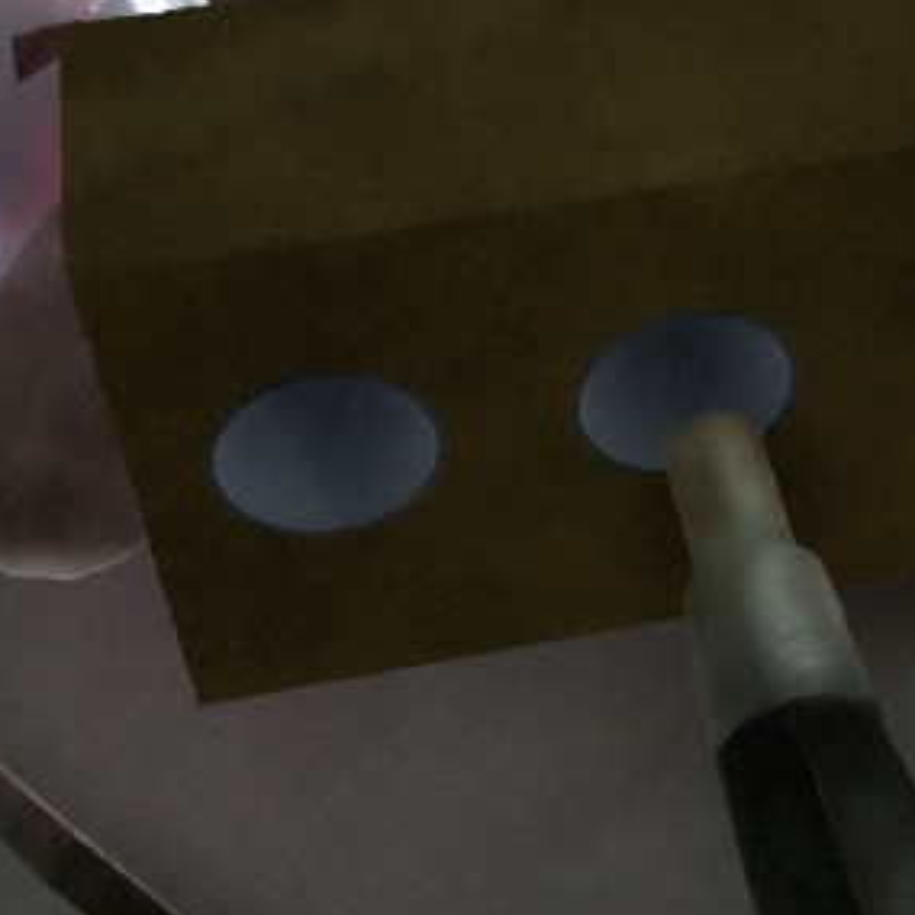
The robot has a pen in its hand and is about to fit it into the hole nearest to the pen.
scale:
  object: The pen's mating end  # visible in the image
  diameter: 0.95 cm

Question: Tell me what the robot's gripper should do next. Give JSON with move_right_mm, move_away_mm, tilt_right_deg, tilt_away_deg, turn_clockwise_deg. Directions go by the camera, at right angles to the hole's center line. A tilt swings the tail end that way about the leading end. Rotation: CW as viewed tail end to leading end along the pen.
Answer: {"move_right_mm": -0.6, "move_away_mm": 0.1, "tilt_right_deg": -1, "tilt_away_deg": -4, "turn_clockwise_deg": 0}
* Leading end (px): [710, 441]
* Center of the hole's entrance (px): [686, 395]
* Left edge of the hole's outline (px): [582, 425]
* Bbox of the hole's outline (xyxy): [579, 315, 791, 469]
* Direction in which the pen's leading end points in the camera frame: [-0.23, -0.73, 0.64]
